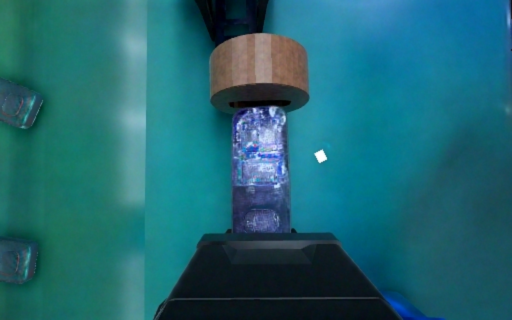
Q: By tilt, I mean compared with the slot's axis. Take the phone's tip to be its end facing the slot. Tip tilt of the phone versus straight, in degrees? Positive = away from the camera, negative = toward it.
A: +5.6°
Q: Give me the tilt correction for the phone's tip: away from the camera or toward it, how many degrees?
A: Toward the camera, 5.6°
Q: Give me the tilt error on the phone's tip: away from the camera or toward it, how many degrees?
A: Away from the camera, 5.6°
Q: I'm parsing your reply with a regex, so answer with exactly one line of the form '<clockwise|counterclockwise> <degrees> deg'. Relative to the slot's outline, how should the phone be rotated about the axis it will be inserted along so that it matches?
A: clockwise 8.3 deg
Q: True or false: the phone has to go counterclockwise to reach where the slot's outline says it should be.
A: False.
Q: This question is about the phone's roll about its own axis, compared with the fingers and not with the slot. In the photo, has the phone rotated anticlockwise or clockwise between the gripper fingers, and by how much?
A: It has rotated 8.6° anticlockwise between the fingers.
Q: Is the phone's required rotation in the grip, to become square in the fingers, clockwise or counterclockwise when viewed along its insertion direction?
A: Clockwise
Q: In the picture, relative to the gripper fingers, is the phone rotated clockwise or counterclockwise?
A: It's rotated counterclockwise.
